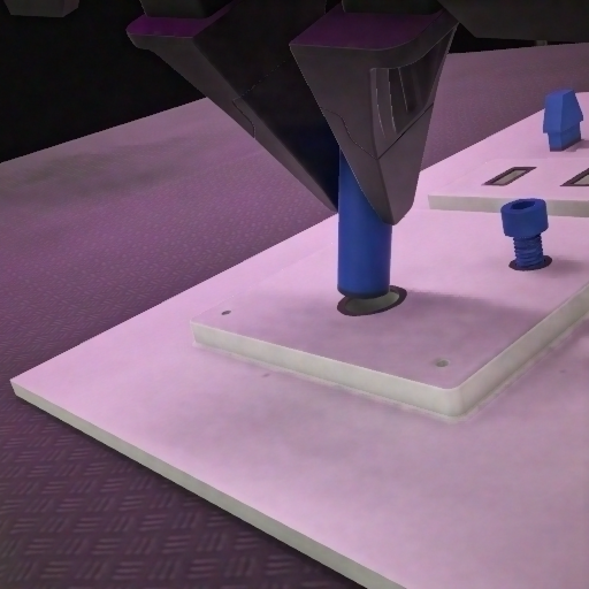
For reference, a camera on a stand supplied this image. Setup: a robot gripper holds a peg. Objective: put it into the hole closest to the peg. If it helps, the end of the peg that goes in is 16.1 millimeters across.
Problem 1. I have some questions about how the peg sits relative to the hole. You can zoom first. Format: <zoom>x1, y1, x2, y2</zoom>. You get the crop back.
<zoom>290, 170, 470, 350</zoom>
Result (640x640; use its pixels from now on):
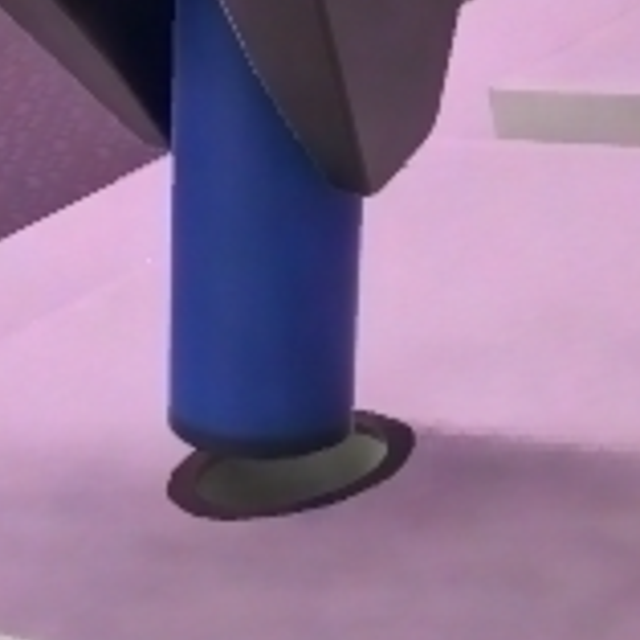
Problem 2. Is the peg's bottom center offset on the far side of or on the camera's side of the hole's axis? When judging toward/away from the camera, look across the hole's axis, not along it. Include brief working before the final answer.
Bottom at (259, 428), hole at (289, 463)
Gap along the axis ≈ 2.8 mm
Pushed straight in, it lands at (266, 456)
Its miss has a component of 11.3 px away from the camera
Scale that way ≈ 4.39 px/mm
Offset = 11.3 / 4.39 = 2.6 mm
Final answer: far side
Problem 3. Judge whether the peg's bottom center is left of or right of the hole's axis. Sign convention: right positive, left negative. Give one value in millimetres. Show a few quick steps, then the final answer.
Bottom at (259, 428), hole at (289, 463)
Gap along the axis ≈ 2.8 mm
Pushed straight in, it lands at (266, 456)
Its miss has a component of 21.5 px left
Scale that way ≈ 11.55 px/mm
Offset = 21.5 / 11.55 = 1.9 mm
Final answer: -1.9
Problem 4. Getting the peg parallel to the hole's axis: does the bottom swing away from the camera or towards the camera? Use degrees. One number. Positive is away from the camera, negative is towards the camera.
-1
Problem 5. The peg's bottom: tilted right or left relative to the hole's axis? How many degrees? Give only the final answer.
13° left
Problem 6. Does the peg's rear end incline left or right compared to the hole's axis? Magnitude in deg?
13° right
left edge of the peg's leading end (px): (167, 428)
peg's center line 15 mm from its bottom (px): (264, 263)
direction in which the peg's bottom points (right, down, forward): [0.01, 0.93, 0.37]
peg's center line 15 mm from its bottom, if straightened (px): (224, 267)
